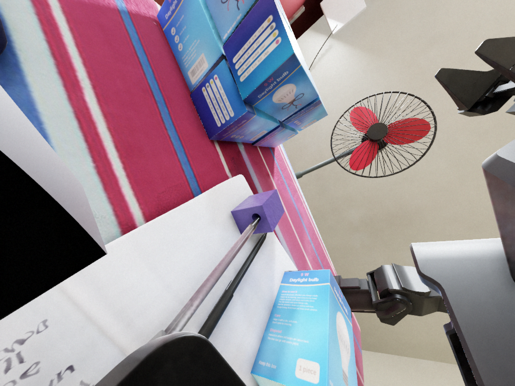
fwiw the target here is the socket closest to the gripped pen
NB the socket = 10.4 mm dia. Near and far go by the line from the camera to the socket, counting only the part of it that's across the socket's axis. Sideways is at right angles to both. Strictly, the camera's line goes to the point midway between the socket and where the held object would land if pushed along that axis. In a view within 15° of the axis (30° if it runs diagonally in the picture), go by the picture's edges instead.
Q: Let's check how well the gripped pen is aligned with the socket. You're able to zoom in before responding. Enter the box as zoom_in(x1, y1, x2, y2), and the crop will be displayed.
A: zoom_in(210, 170, 310, 270)
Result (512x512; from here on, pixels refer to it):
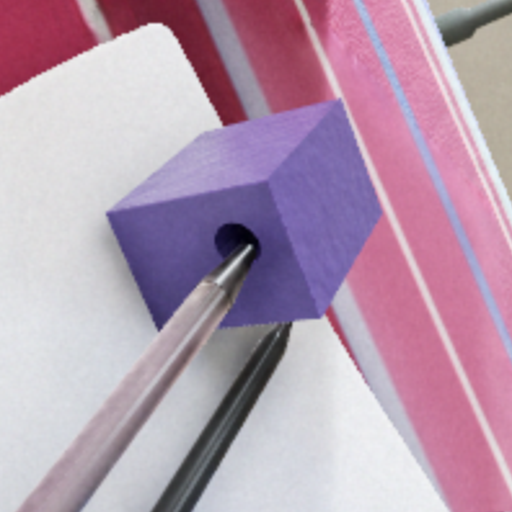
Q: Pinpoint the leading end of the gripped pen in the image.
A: [250, 249]
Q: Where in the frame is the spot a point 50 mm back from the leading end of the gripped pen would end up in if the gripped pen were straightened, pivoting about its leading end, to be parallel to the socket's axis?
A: [120, 409]
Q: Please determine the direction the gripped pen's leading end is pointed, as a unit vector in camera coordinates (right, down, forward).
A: [0.42, -0.41, 0.81]
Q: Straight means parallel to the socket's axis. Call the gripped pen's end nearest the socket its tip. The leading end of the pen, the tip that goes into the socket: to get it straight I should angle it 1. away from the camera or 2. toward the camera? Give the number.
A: 1
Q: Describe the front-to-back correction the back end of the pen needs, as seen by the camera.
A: Leaning toward the camera
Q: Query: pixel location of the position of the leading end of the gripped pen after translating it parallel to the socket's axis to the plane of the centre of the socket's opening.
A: [251, 247]
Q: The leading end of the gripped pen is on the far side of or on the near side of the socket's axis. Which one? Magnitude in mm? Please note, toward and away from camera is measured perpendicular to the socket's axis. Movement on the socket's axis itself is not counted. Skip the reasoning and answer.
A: near side, 2 mm
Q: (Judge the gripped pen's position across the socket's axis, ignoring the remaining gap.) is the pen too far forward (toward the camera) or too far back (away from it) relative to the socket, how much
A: too far forward, 2 mm
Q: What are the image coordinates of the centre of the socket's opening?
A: [237, 245]
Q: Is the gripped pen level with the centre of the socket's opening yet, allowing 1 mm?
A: yes
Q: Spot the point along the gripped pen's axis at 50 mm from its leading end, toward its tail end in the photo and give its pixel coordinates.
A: [116, 423]
